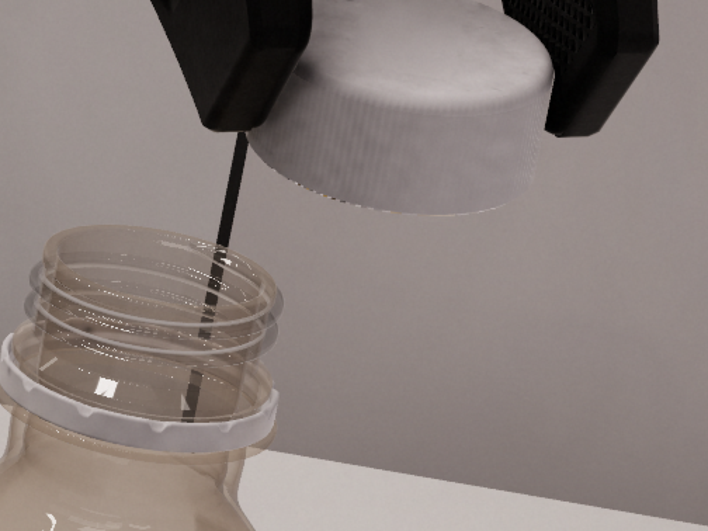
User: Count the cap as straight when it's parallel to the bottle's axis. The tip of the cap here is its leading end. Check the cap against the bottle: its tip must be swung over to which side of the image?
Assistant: Left
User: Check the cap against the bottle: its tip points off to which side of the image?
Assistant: Right
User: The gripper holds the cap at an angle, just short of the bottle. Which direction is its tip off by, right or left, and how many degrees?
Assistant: Right, 2 degrees
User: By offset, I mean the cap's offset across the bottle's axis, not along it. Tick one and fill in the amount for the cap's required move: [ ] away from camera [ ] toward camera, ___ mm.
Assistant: Away from camera, 3 mm
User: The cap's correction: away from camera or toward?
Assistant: Away from the camera.
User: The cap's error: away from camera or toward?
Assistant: Toward the camera.
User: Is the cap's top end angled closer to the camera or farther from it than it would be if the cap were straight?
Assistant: It's angled closer to the camera.
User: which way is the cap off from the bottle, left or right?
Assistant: right
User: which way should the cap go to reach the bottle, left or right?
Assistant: left
